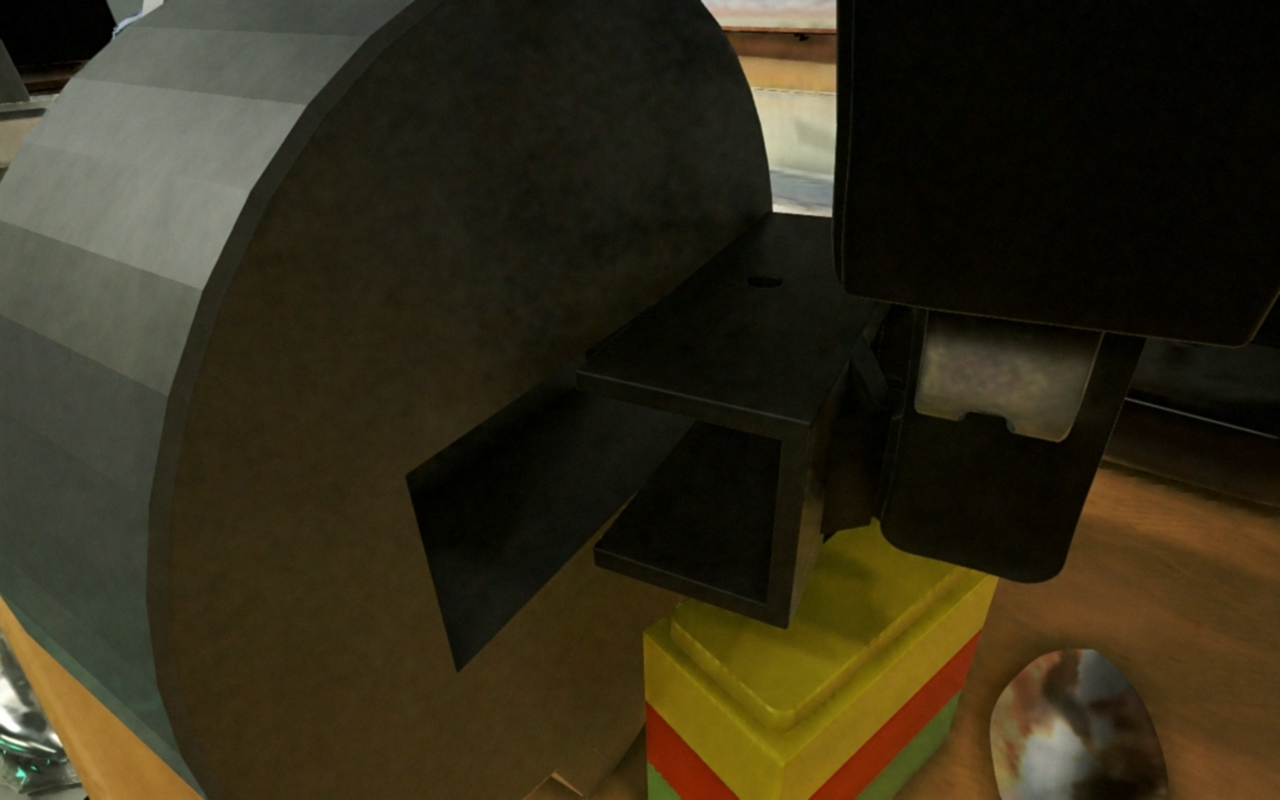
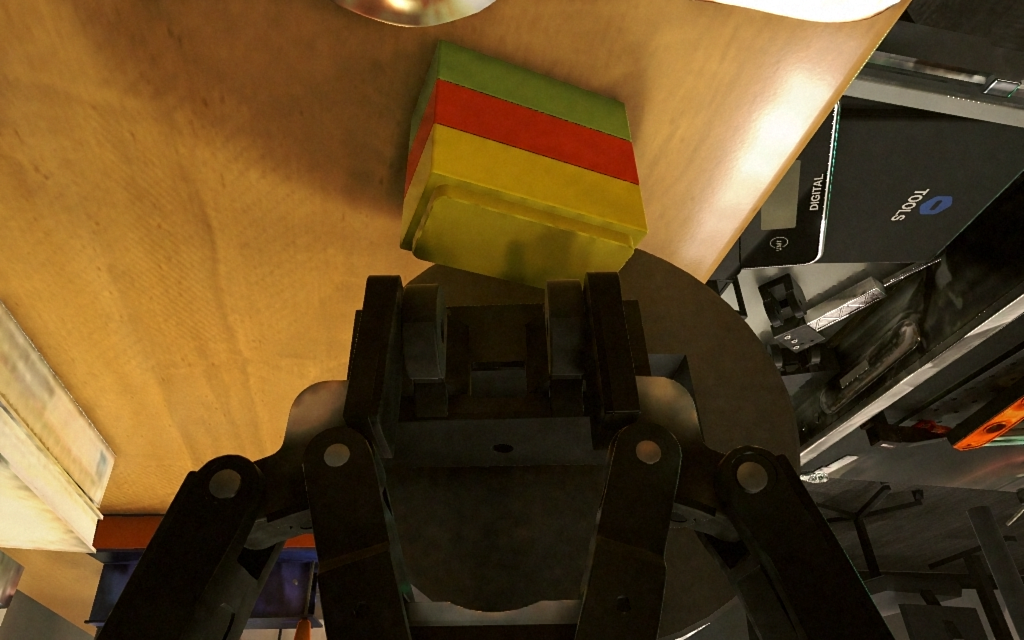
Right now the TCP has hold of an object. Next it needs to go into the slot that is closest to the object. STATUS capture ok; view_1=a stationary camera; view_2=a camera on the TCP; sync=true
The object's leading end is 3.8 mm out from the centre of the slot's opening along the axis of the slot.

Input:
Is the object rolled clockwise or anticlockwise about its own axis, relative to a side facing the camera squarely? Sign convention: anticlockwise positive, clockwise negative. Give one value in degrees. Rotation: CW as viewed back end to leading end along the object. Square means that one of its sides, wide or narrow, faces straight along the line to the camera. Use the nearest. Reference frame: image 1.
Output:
31

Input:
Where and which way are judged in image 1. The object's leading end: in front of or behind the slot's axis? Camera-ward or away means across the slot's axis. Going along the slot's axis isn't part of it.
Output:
Behind

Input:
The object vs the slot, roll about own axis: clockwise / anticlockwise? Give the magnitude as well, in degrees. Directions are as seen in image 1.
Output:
0°

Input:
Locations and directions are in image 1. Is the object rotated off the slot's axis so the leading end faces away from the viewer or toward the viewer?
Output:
Toward
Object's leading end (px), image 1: (689, 358)
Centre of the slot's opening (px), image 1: (605, 435)
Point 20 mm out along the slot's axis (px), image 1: (712, 473)
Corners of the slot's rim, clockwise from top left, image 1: (405, 475), (716, 258), (711, 415), (455, 675)
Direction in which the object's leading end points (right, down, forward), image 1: [-0.89, -0.22, 0.39]
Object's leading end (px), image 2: (502, 412)
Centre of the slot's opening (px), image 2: (573, 403)
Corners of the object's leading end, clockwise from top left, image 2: (377, 366), (626, 357), (641, 463), (367, 473)
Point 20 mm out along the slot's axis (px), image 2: (583, 369)
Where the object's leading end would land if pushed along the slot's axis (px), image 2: (501, 418)
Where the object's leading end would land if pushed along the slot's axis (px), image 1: (671, 353)

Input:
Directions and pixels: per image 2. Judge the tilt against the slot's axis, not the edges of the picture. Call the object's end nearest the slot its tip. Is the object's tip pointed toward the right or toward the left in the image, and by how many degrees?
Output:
Toward the right, 6°

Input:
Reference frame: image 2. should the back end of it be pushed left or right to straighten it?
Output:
right

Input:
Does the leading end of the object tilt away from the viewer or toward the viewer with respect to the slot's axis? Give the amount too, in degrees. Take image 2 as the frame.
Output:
1° away
